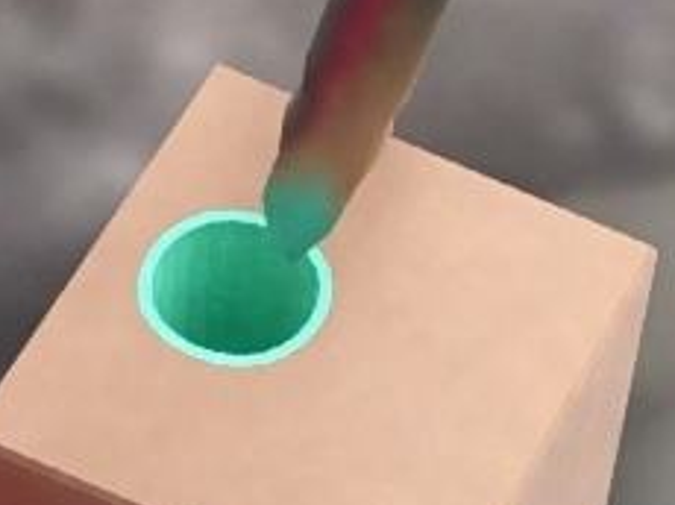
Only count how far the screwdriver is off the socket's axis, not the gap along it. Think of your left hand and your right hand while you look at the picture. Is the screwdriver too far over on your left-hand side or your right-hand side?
It's too far over on the right-hand side.

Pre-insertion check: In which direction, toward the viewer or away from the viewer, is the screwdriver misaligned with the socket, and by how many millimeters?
Away from the viewer, 2 mm

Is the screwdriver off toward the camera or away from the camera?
away from the camera

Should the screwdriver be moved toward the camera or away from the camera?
toward the camera

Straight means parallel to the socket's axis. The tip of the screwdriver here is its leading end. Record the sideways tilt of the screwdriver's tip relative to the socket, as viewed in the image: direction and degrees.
Left, 10°

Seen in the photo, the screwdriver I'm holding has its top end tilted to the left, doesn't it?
No
